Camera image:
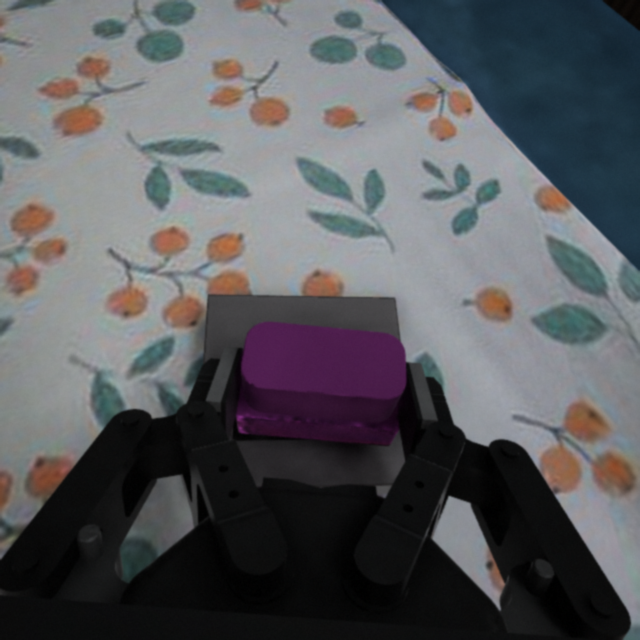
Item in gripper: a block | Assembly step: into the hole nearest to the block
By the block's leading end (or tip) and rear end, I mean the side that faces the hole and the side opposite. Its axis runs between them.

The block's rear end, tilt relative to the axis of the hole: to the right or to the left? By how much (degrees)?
3° left
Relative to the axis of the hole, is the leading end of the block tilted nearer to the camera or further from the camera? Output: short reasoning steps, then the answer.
Leading end at [317, 404]
30 mm back along its center line: [322, 372]
If it were straight, that would be at [324, 380]
The difference has a component of 6.9 px further from the camera
At about 2.45 px/mm, that's 6.9 / 2.45 = 2.8 mm
Its rear end leans asin(2.8 / 30) = 5° that way, so its leading end points nearer to the camera
Final answer: Nearer
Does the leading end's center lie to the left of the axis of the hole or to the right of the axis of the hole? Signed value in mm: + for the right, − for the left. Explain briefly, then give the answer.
Leading end at [317, 404], hole at [307, 400]
Gap along the axis ≈ 4.9 mm
Pushed straight in, it lands at [315, 407]
Its miss has a component of 9.8 px to the right
Scale that way ≈ 2.26 px/mm
Offset = 9.8 / 2.26 = 4.3 mm
Final answer: 4.3
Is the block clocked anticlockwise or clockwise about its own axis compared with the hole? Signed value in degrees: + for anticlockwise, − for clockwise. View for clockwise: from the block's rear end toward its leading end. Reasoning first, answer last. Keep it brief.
Across its leading end, its midline runs from [243, 397] to [389, 410]
Matched to the hole, that would run from [242, 405] to [389, 403]
So it's rolled about 7° clockwise
Final answer: -7
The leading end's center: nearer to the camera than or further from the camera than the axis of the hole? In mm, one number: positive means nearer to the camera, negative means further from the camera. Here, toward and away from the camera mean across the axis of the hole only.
1.9
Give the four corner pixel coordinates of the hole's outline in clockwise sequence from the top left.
[233, 364], [377, 364], [384, 438], [230, 440]
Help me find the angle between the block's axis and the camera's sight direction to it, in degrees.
24
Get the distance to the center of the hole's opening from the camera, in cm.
22.4 cm
